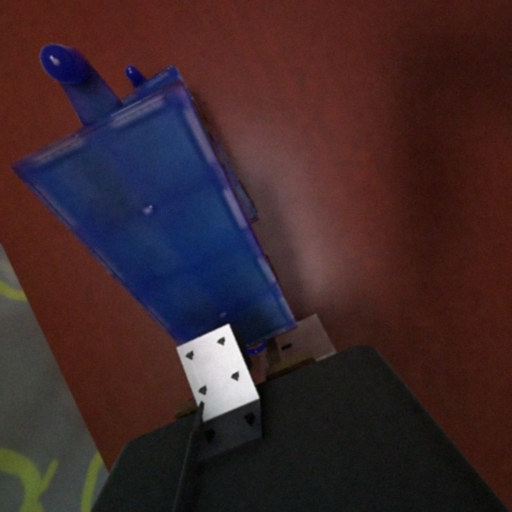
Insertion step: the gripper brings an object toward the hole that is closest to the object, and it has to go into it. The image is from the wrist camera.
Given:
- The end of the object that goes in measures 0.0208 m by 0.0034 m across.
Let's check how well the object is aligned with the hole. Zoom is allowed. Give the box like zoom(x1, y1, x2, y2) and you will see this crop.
zoom(170, 260, 340, 430)
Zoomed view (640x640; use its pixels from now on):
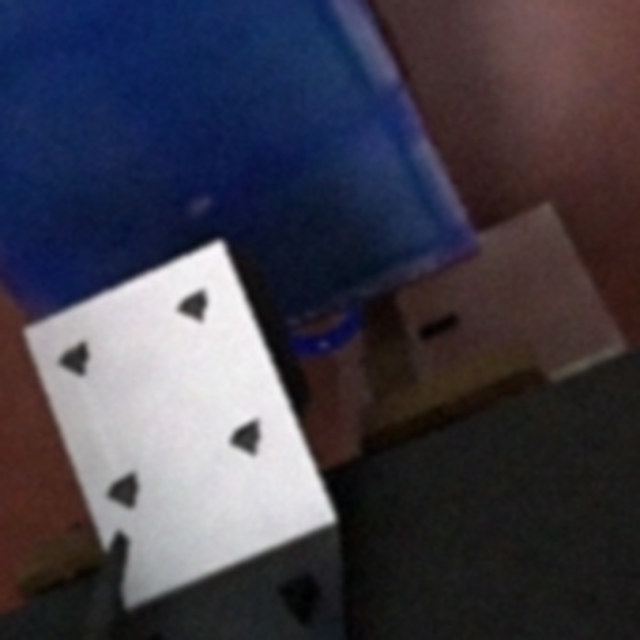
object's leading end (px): (332, 347)
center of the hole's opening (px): (410, 339)
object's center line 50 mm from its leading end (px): (228, 191)
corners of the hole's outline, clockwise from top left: (366, 352), (452, 313), (455, 326), (367, 365)
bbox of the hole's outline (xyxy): [366, 313, 455, 365]
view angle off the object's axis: 39.1°
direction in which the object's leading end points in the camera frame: [0.37, 0.75, 0.55]
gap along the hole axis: 17 mm
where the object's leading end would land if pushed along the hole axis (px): (371, 405)
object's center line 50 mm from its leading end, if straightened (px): (208, 158)
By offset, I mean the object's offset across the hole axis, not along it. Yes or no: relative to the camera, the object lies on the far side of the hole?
No
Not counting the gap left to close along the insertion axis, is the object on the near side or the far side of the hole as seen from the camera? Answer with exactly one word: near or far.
near
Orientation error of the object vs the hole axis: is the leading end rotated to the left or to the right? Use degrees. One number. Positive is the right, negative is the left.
-0.4
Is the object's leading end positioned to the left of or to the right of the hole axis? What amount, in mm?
left, 15 mm
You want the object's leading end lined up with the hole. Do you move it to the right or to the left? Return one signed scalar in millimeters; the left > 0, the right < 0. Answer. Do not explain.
-15
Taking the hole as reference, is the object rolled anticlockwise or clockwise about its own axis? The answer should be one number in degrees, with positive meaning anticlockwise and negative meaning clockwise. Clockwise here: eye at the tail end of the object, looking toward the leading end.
1.1
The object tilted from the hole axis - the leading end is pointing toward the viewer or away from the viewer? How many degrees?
away, 15.1°
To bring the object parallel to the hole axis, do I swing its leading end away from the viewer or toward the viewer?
toward
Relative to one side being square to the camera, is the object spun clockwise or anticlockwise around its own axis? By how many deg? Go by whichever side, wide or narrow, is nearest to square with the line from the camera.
clockwise, 19.0°
